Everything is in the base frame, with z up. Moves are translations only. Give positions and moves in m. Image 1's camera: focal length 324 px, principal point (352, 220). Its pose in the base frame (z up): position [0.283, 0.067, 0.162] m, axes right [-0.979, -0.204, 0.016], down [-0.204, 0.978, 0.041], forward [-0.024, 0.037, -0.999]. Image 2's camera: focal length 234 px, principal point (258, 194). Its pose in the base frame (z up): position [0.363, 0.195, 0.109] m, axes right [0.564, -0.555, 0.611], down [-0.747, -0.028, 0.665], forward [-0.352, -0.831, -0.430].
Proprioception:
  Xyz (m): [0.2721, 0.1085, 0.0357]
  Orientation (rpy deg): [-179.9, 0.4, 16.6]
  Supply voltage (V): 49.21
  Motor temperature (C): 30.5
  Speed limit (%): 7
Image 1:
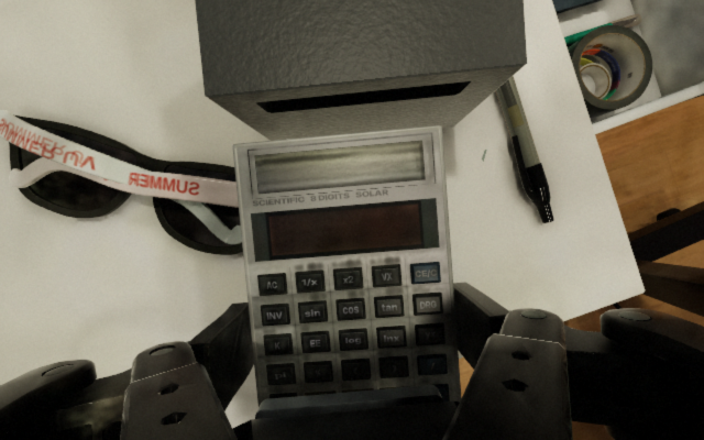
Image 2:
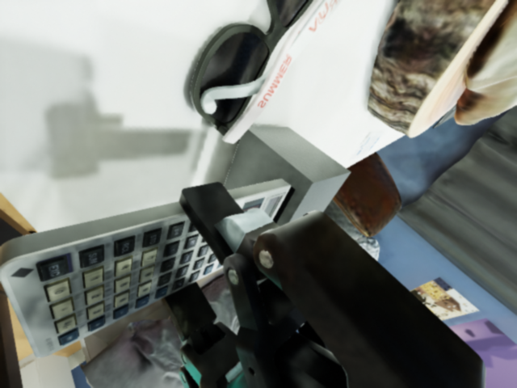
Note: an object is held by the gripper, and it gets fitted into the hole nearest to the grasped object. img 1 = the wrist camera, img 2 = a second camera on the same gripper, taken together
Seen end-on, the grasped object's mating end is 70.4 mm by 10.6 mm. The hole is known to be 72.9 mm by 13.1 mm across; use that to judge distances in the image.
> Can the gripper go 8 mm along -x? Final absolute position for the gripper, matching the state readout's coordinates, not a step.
[0.2641, 0.1085, 0.0357]

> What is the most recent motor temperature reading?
30.5 C
